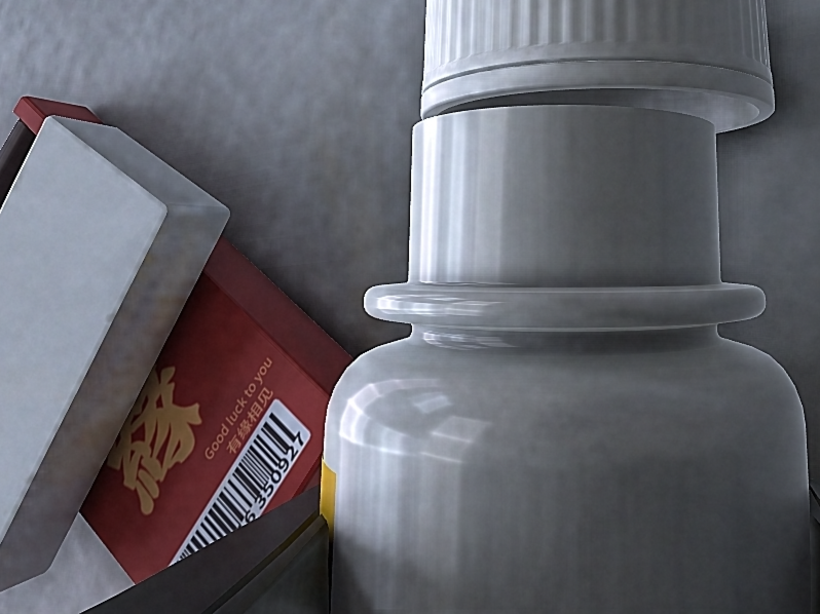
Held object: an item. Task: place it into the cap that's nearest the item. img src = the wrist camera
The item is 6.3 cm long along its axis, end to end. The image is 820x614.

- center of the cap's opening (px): [596, 120]
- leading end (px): [563, 132]
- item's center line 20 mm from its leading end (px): [564, 382]
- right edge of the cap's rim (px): [757, 117]
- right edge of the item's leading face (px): [713, 131]
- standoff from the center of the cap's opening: 2.4 mm
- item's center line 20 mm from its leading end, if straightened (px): [567, 382]
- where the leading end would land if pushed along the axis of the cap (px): [563, 104]
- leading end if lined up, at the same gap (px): [596, 145]
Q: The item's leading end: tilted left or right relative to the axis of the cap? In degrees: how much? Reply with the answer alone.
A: 1° right
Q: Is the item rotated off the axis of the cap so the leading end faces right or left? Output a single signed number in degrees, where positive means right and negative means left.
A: +1
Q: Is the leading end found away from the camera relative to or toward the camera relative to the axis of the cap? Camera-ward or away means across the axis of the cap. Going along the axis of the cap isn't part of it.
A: toward
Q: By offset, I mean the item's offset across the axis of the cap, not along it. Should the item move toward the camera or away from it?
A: away
